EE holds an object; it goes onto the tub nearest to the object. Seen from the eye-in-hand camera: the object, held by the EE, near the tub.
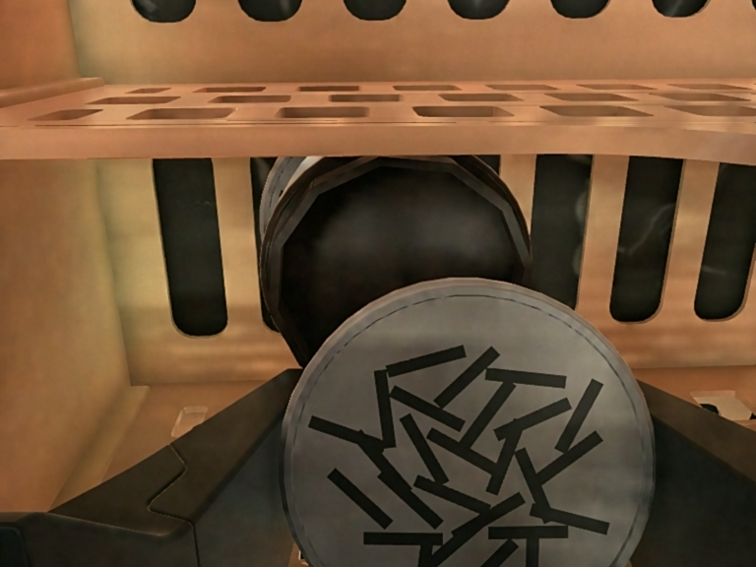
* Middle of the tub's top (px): (400, 289)
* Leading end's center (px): (460, 449)
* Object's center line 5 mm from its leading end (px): (464, 461)
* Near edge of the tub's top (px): (366, 159)
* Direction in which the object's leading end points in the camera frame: [0.01, -0.05, 1.00]
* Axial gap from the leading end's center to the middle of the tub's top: 20.3 mm
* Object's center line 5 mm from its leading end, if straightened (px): (466, 472)
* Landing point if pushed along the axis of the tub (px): (439, 377)
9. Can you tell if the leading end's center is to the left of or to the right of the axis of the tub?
Right
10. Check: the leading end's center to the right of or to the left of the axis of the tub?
Right
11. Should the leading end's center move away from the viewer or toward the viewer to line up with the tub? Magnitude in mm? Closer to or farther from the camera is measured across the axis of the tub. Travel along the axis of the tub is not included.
17.1 mm toward
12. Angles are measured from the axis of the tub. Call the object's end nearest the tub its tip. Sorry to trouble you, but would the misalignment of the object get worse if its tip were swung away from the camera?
Yes
